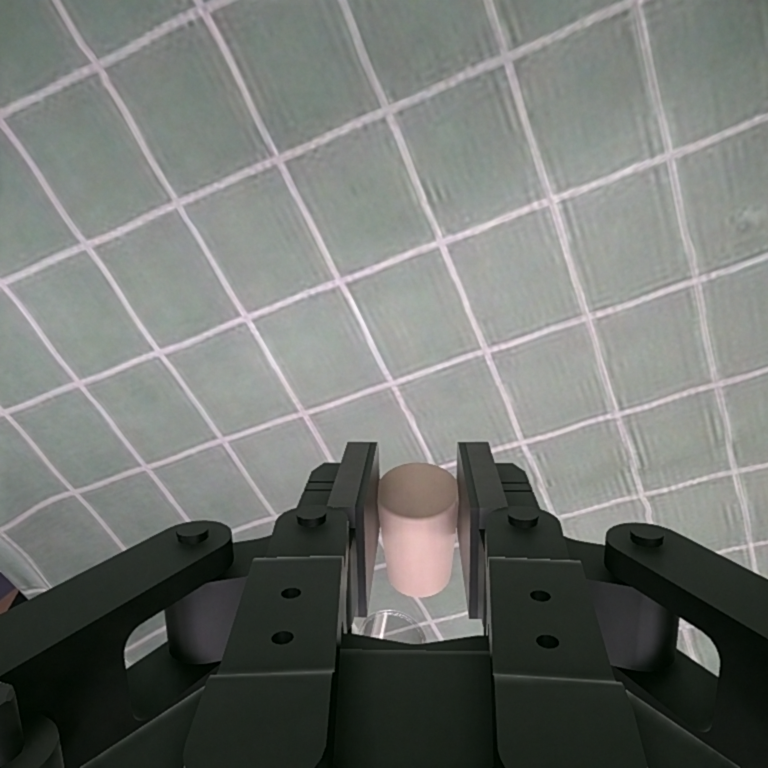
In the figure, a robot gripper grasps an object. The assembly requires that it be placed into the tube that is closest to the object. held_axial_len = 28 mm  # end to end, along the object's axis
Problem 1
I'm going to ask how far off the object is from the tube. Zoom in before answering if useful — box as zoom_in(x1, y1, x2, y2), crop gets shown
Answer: zoom_in(250, 478, 540, 768)
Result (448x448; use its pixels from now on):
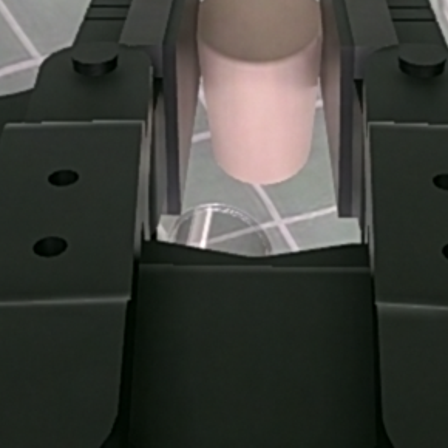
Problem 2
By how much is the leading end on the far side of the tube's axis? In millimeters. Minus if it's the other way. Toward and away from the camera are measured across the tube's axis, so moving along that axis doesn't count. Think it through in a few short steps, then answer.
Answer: Leading end at (261, 146), tube at (219, 249)
Gap along the axis ≈ 31.2 mm
Pushed straight in, it lands at (228, 265)
Its miss has a component of 12.5 px nearer to the camera
Scale that way ≈ 4.87 px/mm
Offset = 12.5 / 4.87 = 2.6 mm
Answer: -2.6
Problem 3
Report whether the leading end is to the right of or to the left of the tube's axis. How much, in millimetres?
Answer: Right, 2.2 mm
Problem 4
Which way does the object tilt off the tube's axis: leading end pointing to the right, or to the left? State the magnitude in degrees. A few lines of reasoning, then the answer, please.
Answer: Leading end at (261, 146)
20 mm back along its center line: (259, 56)
If it were straight, that would be at (285, 57)
The difference has a component of 25.5 px to the left
At about 6.8 px/mm, that's 25.5 / 6.8 = 3.8 mm
Its back end leans asin(3.8 / 20) = 11° that way, so its leading end points to the right
Answer: Right, 11 degrees
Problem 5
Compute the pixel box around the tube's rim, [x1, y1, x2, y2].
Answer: [171, 208, 267, 293]
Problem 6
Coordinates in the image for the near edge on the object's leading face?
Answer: (251, 186)
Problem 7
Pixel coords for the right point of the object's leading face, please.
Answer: (309, 155)
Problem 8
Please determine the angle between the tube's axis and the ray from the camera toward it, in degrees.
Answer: 37 degrees
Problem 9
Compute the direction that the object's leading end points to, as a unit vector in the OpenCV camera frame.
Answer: [0.04, 0.82, 0.57]
